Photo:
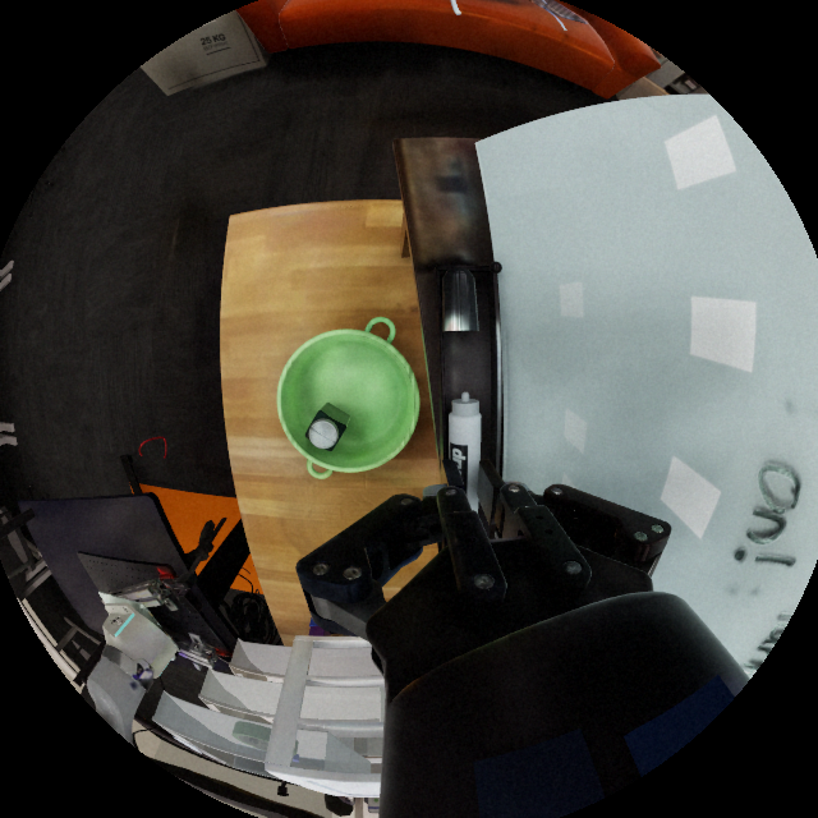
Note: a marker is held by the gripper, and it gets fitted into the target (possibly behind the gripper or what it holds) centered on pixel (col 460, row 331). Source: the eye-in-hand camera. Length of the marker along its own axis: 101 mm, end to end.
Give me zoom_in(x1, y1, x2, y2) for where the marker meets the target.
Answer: zoom_in(370, 310, 570, 510)
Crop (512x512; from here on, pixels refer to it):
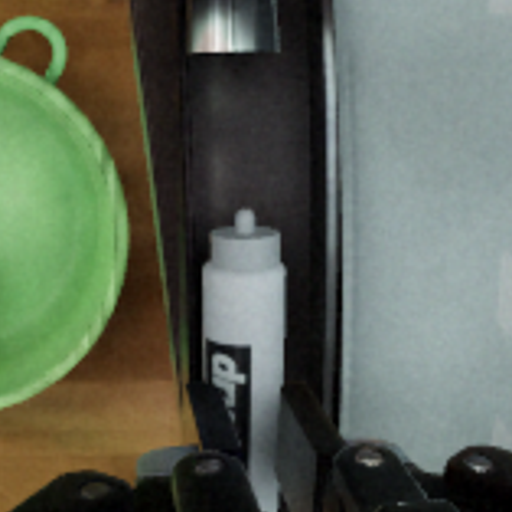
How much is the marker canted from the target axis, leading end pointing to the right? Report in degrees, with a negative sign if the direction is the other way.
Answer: -0.2
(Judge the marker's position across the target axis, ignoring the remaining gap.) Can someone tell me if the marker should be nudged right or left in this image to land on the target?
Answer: It should be nudged left.
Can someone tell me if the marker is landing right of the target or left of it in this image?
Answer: It's landing right of it.
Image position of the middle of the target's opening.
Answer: (233, 52)
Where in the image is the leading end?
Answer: (244, 208)
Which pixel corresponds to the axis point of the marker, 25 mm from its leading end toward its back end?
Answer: (245, 324)
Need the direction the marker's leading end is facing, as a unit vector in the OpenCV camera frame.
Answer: [-0.05, -0.98, -0.21]
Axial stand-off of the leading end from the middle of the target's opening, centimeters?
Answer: 3.20 cm
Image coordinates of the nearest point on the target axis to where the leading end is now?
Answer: (237, 208)
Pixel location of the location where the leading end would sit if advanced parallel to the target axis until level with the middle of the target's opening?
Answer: (241, 52)
